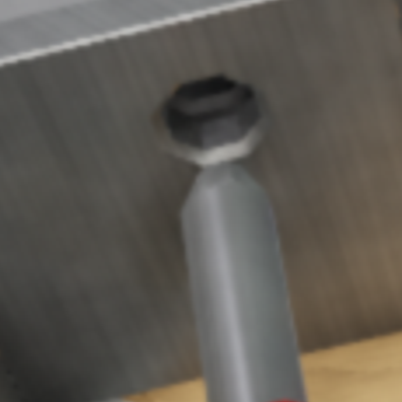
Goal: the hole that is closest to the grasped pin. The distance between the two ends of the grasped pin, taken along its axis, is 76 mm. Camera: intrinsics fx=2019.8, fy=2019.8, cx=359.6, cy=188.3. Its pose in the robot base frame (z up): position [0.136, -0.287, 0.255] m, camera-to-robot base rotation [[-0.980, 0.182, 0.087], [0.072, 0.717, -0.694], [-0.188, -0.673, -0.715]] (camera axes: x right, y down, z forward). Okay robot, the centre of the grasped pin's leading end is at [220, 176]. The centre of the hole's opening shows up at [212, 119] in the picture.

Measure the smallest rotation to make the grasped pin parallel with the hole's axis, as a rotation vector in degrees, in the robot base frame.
[1, 0, -2]
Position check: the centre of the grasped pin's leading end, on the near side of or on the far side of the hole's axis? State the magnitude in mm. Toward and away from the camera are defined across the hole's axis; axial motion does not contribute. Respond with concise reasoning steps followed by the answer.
Leading end at [220, 176], hole at [212, 119]
Gap along the axis ≈ 9.5 mm
Pushed straight in, it lands at [212, 106]
Its miss has a component of 13.1 px to the near side
Scale that way ≈ 7.55 px/mm
Offset = 13.1 / 7.55 = 1.7 mm
Answer: Near side, 1.7 mm
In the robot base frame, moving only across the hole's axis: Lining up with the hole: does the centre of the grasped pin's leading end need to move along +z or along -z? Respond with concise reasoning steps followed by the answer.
Move right ≈ -0.1 mm, along [-0.99, -0.06, -0.15]
Move to the far side ≈ 1.7 mm, along [0.15, 0.00, -0.99]
z: -0.1 × -0.15 + 1.7 × -0.99 = -1.7 mm
Answer: -z
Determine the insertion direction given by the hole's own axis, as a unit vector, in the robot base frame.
[0.06, -1.00, 0.01]
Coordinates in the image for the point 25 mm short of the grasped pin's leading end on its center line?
[255, 385]
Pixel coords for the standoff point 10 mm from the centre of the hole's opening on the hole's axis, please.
[221, 193]
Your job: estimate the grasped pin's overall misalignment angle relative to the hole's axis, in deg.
2 degrees
